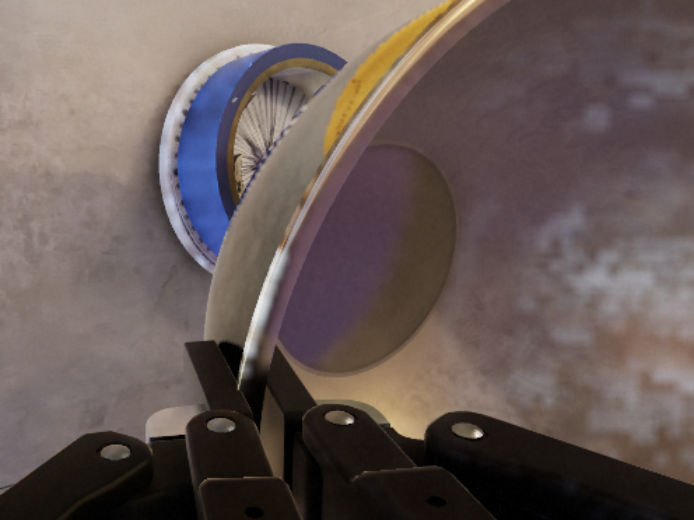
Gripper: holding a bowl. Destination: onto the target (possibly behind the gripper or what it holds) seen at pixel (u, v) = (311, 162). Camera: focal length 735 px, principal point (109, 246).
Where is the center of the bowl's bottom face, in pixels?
(364, 261)
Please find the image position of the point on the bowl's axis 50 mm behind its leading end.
(492, 316)
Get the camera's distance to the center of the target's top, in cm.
30.5 cm
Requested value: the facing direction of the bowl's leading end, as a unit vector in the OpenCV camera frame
[-0.40, -0.28, 0.87]
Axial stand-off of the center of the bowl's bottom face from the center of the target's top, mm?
45.0 mm
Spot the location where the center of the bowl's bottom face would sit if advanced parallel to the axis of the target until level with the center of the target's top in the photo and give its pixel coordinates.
(272, 255)
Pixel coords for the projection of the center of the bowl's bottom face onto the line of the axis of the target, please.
(406, 153)
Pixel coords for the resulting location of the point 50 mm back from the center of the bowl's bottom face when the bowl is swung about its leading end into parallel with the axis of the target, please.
(508, 271)
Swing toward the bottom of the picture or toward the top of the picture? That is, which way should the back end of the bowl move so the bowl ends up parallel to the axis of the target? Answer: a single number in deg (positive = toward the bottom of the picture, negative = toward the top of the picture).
-14.0
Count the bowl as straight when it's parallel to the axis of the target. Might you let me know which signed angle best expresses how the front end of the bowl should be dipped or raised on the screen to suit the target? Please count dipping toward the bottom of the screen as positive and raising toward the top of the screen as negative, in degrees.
+14.0°
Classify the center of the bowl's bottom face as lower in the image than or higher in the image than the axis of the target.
lower
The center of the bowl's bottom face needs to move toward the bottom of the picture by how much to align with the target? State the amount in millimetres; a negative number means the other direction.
-36.5
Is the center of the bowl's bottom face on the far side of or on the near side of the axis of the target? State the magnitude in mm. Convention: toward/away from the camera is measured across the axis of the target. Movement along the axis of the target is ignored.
near side, 20.3 mm
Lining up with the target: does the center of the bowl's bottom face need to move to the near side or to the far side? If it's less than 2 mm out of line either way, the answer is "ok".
far side
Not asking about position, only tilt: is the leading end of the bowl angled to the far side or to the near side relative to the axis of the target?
far side
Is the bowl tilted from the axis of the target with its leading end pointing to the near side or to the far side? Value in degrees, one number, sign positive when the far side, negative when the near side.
5.2
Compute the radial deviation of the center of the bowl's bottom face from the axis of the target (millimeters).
41.7 mm
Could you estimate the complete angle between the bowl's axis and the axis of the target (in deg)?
14.9°
